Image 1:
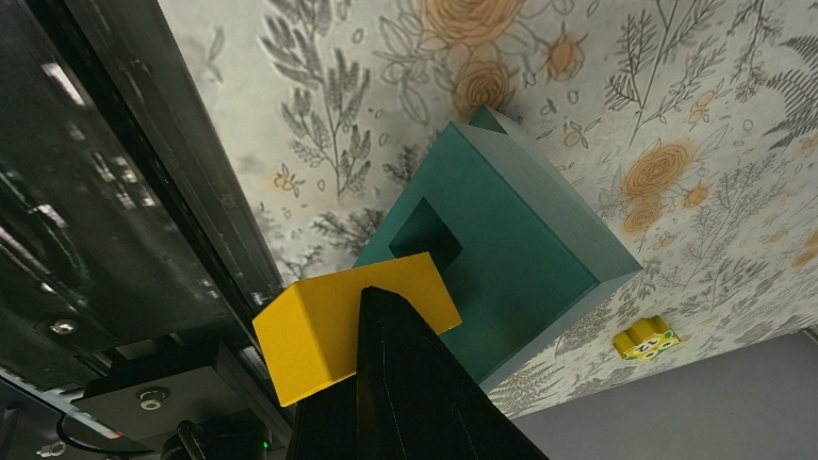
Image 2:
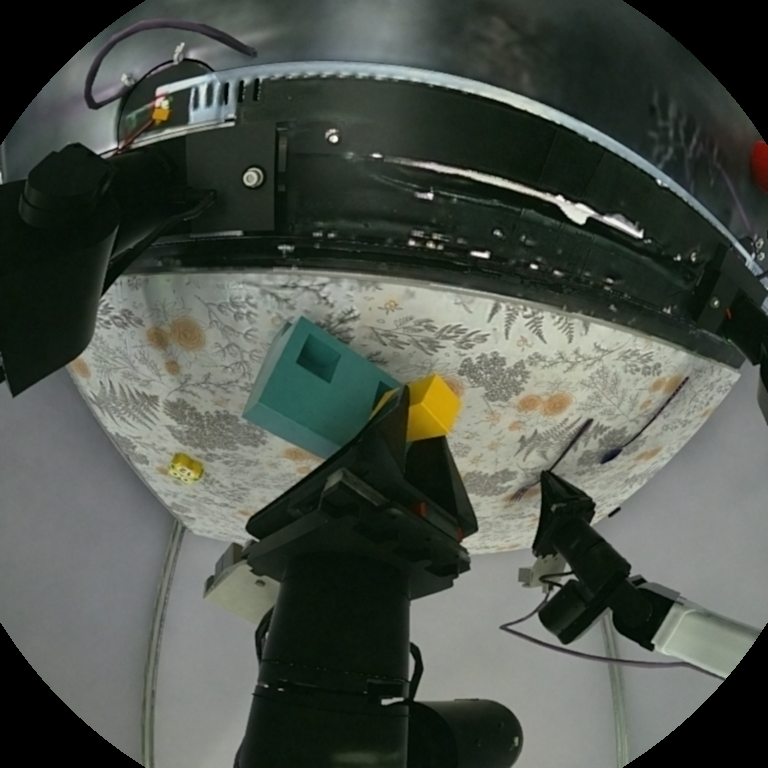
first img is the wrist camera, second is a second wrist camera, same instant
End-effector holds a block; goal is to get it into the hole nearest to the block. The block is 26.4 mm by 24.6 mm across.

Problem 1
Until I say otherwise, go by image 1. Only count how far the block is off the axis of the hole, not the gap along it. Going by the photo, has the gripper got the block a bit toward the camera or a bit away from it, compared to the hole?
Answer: A bit toward the camera, 6.1 mm.

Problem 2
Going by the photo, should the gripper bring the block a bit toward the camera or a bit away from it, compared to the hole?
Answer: A bit away from the camera, 6.1 mm.

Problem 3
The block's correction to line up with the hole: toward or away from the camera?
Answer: Away

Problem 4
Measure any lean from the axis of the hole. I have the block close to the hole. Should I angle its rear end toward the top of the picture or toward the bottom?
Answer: Top

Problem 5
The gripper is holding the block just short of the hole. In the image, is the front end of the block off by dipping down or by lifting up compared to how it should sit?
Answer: up

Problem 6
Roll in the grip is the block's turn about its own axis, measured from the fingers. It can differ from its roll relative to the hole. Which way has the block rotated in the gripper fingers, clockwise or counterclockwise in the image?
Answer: Clockwise

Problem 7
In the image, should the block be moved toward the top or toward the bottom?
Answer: Top

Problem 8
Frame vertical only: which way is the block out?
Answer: Toward the bottom

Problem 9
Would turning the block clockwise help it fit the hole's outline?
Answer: No.

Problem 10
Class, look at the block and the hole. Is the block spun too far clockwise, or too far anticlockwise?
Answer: clockwise

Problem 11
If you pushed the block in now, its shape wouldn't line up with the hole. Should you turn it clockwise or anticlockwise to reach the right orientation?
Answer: Turn it anticlockwise.
